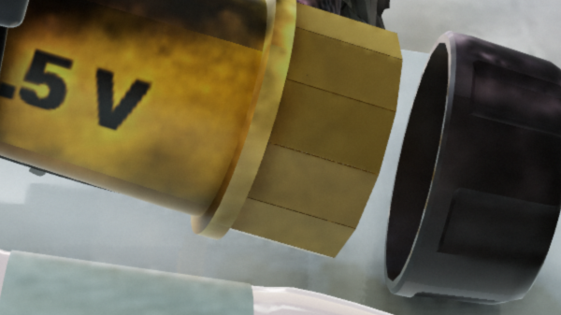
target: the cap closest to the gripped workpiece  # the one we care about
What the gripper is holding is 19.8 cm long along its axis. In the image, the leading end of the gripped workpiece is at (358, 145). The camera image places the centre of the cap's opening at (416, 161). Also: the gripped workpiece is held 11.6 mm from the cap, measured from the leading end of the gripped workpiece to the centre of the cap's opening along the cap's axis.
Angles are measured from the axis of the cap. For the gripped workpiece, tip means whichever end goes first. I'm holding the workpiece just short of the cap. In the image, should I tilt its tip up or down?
Up
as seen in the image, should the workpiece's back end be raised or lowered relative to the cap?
it should be lowered.
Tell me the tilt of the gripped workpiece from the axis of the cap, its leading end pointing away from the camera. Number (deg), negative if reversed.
+6
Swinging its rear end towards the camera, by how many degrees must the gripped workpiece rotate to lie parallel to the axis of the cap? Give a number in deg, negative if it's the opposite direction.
-6
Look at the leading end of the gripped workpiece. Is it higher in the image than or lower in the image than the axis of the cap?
Higher
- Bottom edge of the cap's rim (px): (390, 281)
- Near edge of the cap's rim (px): (435, 165)
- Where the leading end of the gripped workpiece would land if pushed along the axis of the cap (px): (417, 158)
